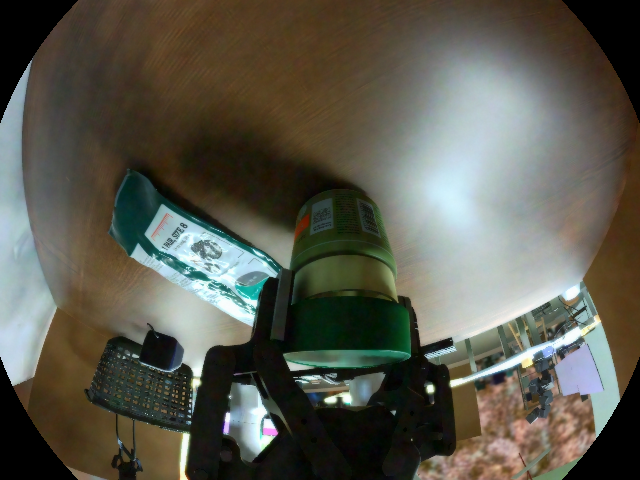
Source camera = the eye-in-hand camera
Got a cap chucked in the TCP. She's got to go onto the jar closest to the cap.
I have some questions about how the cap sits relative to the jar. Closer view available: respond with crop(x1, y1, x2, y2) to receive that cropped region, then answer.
crop(250, 220, 470, 440)
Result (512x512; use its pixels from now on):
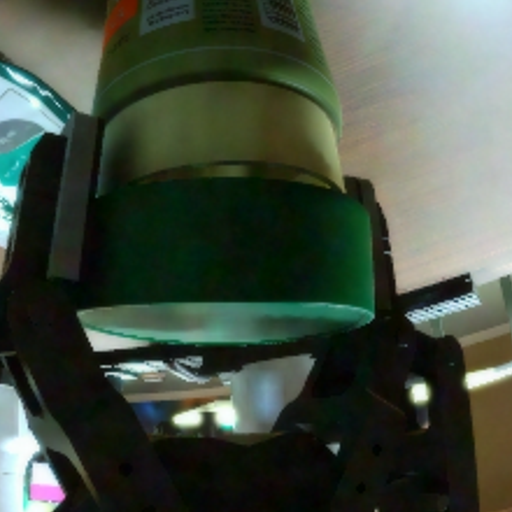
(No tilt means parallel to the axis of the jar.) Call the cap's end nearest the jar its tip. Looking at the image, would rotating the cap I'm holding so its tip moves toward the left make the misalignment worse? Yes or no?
No
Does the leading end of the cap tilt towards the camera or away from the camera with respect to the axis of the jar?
Towards
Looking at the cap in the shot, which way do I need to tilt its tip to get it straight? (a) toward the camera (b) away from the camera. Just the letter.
b
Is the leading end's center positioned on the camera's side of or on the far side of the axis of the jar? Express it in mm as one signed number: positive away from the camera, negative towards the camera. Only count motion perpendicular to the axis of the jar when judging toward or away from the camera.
-4
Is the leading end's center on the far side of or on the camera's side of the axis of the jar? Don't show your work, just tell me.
Camera's side
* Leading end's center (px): (222, 234)
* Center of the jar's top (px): (221, 224)
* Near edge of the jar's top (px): (218, 160)
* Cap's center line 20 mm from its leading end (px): (221, 318)
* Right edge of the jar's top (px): (346, 213)
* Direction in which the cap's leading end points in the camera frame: [0.05, -0.79, 0.61]
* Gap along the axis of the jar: 4 mm
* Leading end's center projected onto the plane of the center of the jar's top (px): (221, 217)
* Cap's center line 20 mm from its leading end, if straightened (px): (225, 316)
